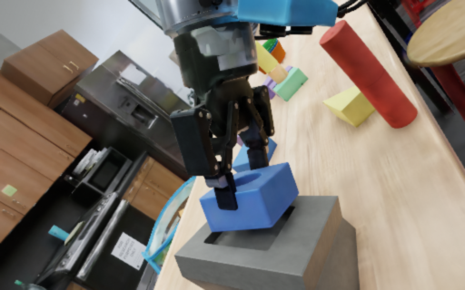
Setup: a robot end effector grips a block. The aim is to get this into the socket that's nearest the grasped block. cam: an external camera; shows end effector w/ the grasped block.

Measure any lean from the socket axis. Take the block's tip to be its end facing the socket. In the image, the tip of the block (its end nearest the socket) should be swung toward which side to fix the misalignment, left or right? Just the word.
left
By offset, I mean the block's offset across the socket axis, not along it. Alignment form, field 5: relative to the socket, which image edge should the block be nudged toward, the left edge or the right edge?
Left edge
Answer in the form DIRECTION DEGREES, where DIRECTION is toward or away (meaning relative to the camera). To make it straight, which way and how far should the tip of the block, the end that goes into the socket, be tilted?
away 8.8
